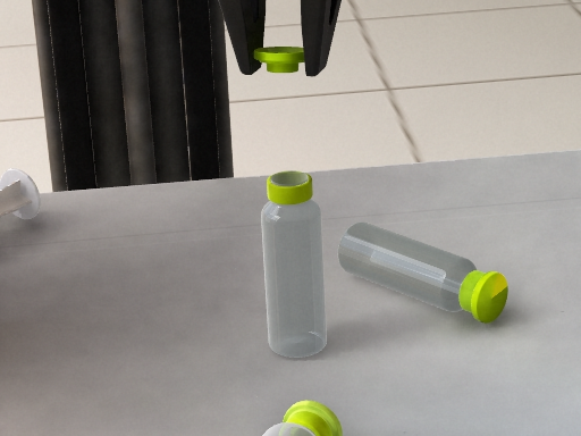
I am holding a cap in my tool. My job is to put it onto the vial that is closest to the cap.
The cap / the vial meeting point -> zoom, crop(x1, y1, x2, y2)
crop(190, 0, 440, 250)
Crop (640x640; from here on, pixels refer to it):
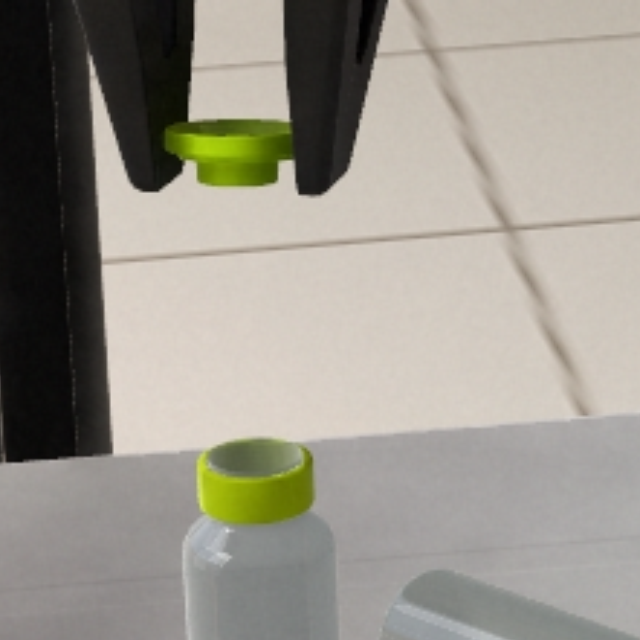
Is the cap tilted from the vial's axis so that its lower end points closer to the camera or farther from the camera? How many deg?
10.9° closer
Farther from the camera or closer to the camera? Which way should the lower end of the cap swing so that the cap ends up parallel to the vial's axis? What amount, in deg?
10.9° farther
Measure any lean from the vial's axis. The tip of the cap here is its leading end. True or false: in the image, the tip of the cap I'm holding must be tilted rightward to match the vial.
True
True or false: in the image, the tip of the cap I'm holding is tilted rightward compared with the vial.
False
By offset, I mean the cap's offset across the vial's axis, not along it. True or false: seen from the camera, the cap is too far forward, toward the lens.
True
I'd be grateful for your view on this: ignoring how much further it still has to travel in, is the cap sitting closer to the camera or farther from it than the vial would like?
closer
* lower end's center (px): [237, 182]
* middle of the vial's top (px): [255, 458]
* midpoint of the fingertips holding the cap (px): [239, 186]
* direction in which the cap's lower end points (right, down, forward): [0.00, 0.98, 0.21]
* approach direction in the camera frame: [0.04, 0.92, 0.39]
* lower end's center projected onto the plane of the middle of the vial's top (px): [250, 466]
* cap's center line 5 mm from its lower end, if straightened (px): [235, 141]
